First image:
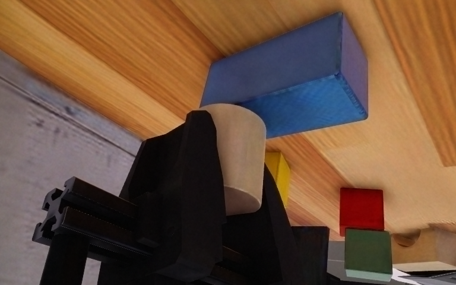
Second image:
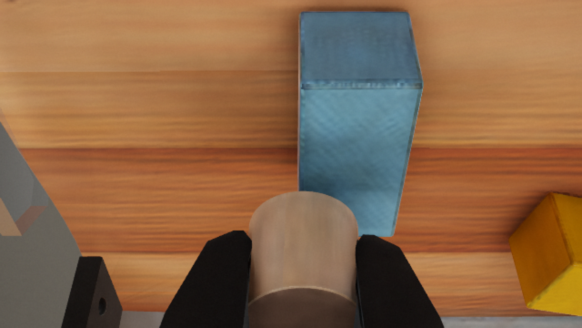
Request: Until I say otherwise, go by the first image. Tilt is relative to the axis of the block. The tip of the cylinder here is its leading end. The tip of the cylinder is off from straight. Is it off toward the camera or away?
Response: away

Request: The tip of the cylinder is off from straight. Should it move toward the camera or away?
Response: toward

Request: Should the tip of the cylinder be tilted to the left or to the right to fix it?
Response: The tip should be tilted to the right.

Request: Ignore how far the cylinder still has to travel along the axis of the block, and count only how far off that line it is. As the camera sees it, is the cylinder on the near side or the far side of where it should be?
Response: the near side

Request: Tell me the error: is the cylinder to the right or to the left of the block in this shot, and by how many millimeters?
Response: To the left, 17.8 millimeters

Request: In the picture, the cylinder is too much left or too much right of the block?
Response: Too much left
